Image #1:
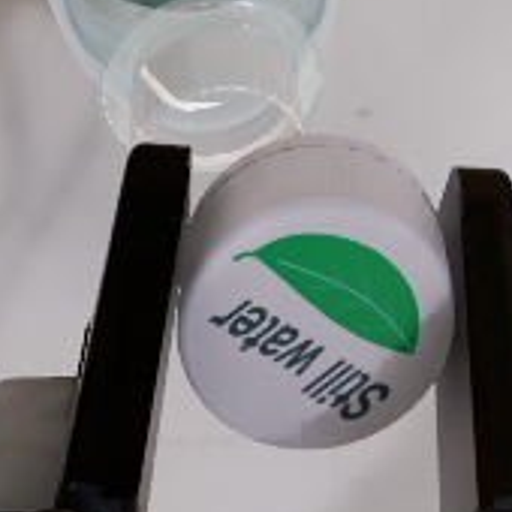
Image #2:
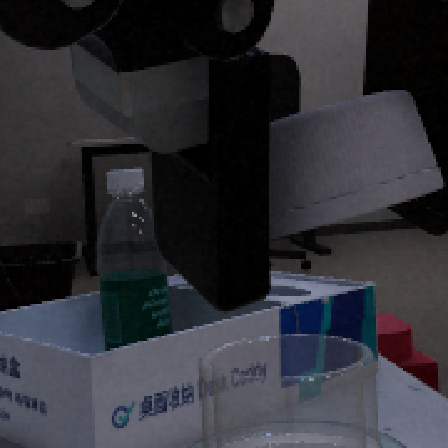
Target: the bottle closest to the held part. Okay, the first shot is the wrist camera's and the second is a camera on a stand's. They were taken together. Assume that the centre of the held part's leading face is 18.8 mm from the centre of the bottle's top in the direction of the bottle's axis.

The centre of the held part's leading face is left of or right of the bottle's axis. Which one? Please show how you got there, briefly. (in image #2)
Leading end at x=337, y=217, bottle at x=285, y=354
Gap along the axis ≈ 18.8 mm
Pushed straight on, it lands at x=345, y=342
Its miss has a component of 59.9 px right
Scale that way ≈ 6.8 px/mm
Offset = 59.9 / 6.8 = 8.8 mm
So: Right
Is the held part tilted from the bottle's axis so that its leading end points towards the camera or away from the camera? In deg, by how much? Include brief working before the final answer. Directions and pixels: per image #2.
If it were straight, the held part would be seen about 84° from end-on
It's seen about 88° from end-on
Its rear end leans 88 - 84 = 4° away from the camera, so its leading end points towards the camera
So: Towards, 4 deg
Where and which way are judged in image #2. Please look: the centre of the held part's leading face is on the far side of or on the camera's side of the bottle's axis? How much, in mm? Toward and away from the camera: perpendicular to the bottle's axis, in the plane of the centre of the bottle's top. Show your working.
Image #2: leading end at x=337, y=217, bottle at x=285, y=354
Image #1: leading end at x=314, y=252, bottle at x=221, y=158
Let g be the gap along the axis, d the offset away from image #2's camera, and s the offset to the right in image #2
s ≈ 8.8 mm
In image #2 it looks 19.5 mm out along the axis: 0.97 g + 0.25 d - 0.01 s = 19.5
In image #1 it looks 13.4 mm out along the axis: 0.63 g - 0.57 d + 0.53 s = 13.4
Solving: g = 18.8 mm, d = 5.4 mm
So: Far side, 5.4 mm
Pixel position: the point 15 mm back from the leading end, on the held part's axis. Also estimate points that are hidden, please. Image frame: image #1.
x=317, y=329
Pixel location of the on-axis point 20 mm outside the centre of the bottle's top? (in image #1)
x=233, y=264
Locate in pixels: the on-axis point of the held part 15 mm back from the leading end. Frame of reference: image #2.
x=308, y=121
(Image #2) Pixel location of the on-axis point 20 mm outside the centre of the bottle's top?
x=277, y=216
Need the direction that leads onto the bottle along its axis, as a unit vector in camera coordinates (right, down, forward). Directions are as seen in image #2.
[0.06, 1.00, -0.01]
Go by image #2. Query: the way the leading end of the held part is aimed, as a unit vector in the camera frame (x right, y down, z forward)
[0.28, 0.95, -0.10]
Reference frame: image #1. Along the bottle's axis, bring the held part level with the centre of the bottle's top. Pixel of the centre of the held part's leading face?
x=293, y=156
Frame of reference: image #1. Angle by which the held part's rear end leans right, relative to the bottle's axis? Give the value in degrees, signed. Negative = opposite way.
-6
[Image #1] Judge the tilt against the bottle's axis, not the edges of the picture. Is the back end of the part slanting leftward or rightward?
It slants leftward.
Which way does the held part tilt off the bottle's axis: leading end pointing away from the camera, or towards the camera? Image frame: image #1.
Away
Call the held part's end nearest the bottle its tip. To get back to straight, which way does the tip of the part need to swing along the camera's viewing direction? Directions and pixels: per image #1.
Toward the camera
